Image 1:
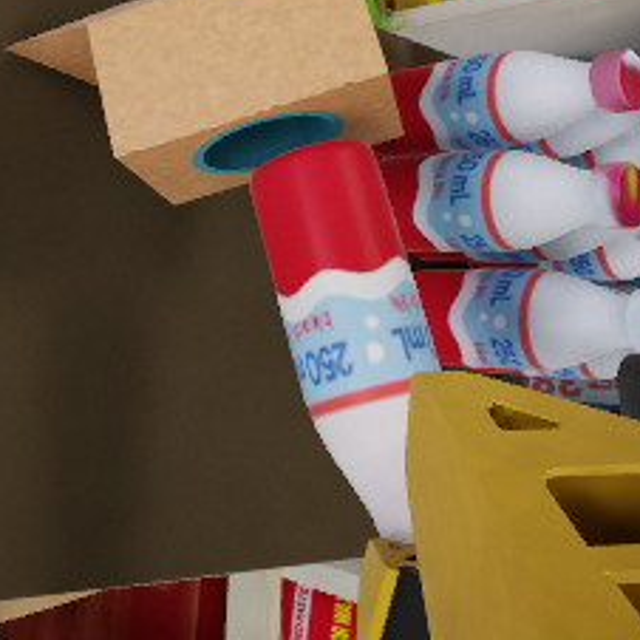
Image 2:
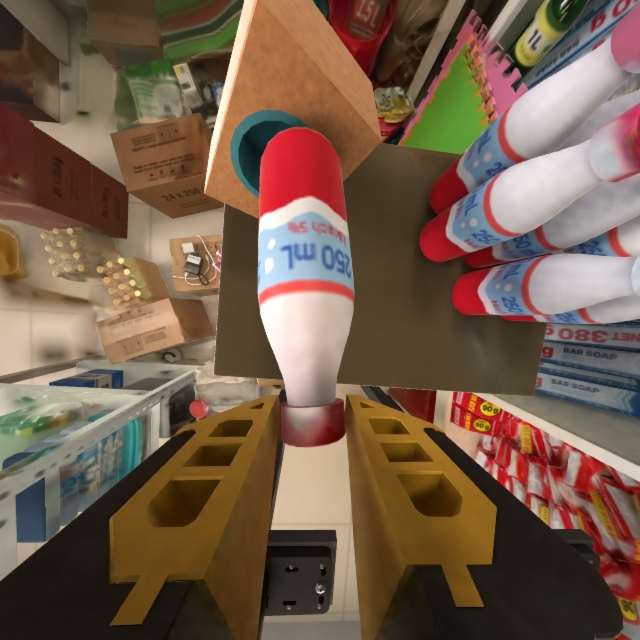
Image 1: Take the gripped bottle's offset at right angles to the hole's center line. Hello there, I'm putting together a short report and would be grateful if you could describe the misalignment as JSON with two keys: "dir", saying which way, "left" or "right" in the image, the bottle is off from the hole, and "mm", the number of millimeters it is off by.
{"dir": "right", "mm": 12.4}
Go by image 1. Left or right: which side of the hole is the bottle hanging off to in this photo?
right
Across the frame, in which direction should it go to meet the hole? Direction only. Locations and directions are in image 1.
left
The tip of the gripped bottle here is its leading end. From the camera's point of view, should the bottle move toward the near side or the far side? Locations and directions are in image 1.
Toward the near side.
